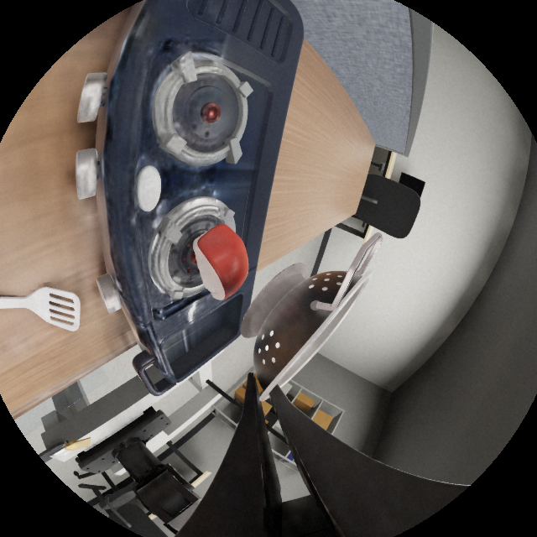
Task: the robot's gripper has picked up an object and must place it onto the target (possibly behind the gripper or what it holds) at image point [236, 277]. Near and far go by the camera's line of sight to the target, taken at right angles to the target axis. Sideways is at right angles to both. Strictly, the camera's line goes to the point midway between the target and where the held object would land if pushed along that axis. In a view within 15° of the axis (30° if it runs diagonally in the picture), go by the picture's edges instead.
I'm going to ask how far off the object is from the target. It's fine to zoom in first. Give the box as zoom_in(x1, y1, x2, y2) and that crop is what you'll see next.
zoom_in(170, 180, 350, 360)
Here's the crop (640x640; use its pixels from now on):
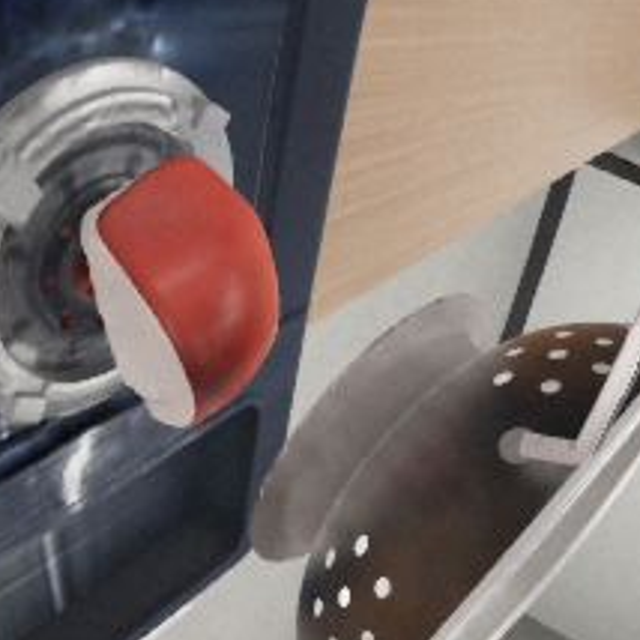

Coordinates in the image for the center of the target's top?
[235, 347]

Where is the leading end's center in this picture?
[376, 434]

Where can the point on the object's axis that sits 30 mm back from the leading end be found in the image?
[504, 542]

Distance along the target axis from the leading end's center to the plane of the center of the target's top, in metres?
0.0296 m

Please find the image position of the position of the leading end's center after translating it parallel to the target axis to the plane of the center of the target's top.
[253, 359]

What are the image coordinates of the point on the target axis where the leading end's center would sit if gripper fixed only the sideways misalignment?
[364, 426]

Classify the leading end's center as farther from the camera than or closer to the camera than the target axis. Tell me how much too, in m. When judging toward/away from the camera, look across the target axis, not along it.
Farther, 0.0081 m

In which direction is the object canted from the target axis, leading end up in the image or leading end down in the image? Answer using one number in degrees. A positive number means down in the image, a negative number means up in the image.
-9

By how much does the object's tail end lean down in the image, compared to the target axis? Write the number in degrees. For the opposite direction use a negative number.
9

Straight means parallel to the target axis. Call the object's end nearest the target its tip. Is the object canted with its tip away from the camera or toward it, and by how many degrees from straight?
Tip away from the camera, 2°

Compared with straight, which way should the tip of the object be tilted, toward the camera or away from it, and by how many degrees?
Toward the camera, 2°
